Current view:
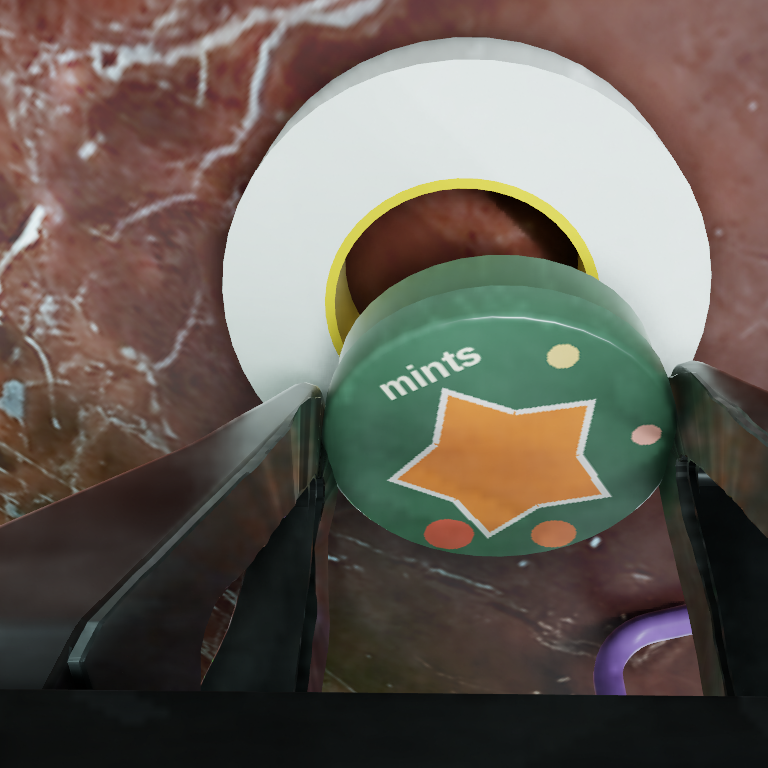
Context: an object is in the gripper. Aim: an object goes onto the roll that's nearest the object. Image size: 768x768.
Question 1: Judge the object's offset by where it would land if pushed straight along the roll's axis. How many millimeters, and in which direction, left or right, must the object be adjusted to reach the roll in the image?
4.2 mm, left
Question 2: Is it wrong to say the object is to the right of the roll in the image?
No
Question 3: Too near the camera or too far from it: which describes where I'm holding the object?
Too far from it.
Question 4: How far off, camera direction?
8.7 mm too far from the camera.
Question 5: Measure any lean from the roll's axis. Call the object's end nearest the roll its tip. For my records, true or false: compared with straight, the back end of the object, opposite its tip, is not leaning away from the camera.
False
